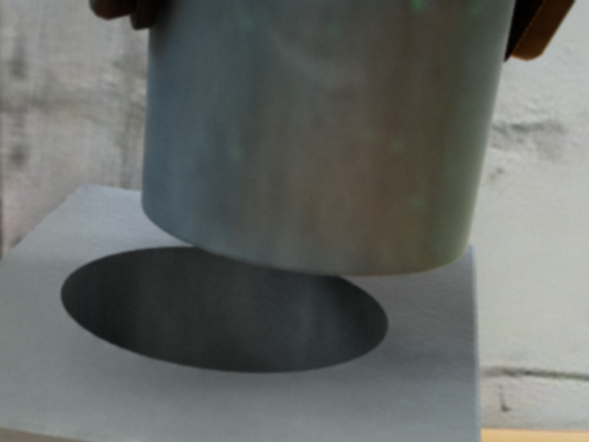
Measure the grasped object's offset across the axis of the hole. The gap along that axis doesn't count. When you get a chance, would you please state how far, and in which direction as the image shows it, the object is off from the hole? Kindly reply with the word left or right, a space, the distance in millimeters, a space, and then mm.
right 9 mm
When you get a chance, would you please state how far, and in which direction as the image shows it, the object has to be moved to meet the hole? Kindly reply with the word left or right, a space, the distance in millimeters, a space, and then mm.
left 9 mm
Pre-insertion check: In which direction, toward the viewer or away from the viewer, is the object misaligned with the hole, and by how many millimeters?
Toward the viewer, 3 mm
